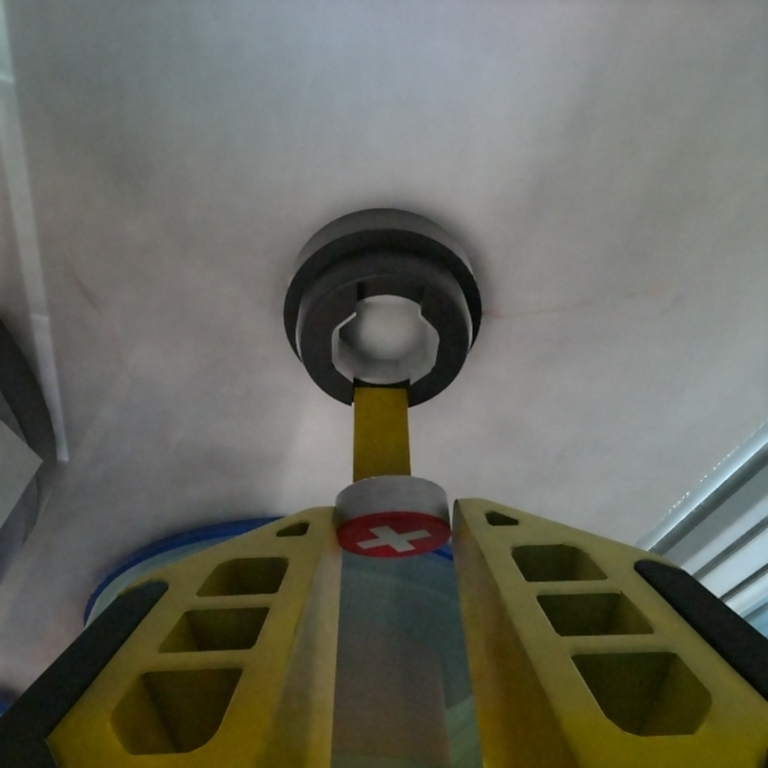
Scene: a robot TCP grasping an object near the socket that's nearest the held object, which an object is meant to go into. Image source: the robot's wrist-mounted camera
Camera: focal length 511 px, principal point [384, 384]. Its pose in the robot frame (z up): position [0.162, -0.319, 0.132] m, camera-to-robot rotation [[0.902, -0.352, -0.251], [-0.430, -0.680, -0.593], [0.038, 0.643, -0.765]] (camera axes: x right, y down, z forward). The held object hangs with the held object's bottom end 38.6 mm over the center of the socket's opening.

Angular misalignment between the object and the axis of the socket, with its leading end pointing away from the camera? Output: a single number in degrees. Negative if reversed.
-13

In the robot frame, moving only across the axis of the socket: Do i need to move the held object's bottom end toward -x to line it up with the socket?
No

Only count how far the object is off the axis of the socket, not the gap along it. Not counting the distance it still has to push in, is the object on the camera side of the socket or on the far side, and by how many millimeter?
On the far side, 9.7 mm.

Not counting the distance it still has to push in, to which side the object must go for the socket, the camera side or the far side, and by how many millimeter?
To the camera side, 9.7 mm.

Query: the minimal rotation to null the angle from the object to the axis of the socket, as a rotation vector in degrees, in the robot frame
[-12, 6, 0]

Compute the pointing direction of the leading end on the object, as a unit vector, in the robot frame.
[0.10, 0.21, -0.97]

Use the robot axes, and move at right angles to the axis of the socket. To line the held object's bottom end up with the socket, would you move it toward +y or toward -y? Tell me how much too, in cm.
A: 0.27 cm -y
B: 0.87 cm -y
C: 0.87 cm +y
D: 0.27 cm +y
C

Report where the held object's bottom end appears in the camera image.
[391, 499]

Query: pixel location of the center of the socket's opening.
[385, 344]

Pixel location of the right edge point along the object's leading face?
[447, 496]

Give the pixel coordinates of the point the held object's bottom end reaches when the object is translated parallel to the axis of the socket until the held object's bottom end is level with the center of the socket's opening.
[383, 375]

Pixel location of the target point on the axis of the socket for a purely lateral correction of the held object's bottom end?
[393, 466]

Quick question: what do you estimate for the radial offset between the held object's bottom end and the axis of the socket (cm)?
0.98 cm
